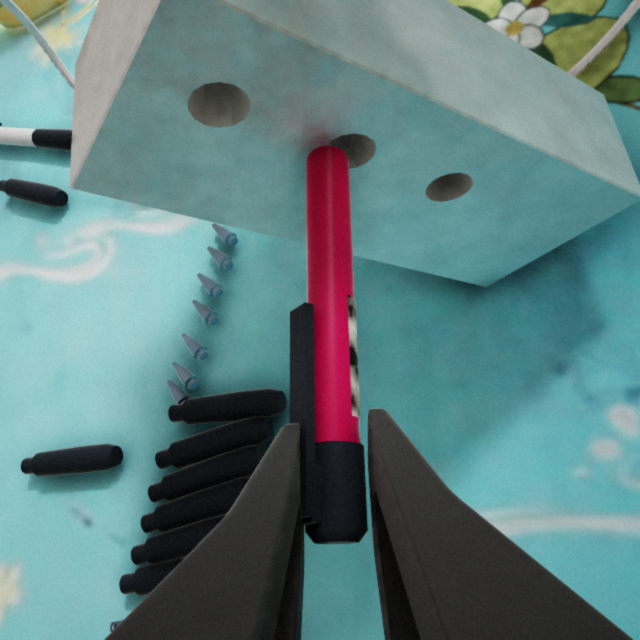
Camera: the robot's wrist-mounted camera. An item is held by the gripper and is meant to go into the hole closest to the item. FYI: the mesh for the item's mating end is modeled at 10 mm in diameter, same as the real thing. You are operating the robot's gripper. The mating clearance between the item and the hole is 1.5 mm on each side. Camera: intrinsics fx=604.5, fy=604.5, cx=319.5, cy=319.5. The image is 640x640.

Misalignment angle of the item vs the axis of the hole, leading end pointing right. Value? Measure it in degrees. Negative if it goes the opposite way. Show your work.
Leading end at (327, 158)
50 mm back along its center line: (332, 361)
If it were straight, that would be at (359, 360)
The difference has a component of 26.6 px left
At about 5.0 px/mm, that's 26.6 / 5.0 = 5.3 mm
Its tail end leans asin(5.3 / 50) = 6° that way, so its leading end points right
So: +6

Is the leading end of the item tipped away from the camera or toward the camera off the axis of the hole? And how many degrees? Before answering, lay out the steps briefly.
If it were straight, the item would be seen about 52° from end-on
It's seen about 52° from end-on
Its tail end leans 52 - 52 = 0°
So: 0°

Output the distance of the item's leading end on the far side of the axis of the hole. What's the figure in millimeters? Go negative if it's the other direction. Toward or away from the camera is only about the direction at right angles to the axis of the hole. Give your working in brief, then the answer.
Leading end at (327, 158), hole at (349, 152)
Gap along the axis ≈ 2.3 mm
Pushed straight in, it lands at (325, 150)
Its miss has a component of 5.9 px toward the camera
Scale that way ≈ 2.71 px/mm
Offset = 5.9 / 2.71 = 2.2 mm
So: -2.2
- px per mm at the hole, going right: 4.2
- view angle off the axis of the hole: 52°
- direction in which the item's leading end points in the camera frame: [-0.02, -0.92, 0.40]
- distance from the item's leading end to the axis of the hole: 5.8 mm
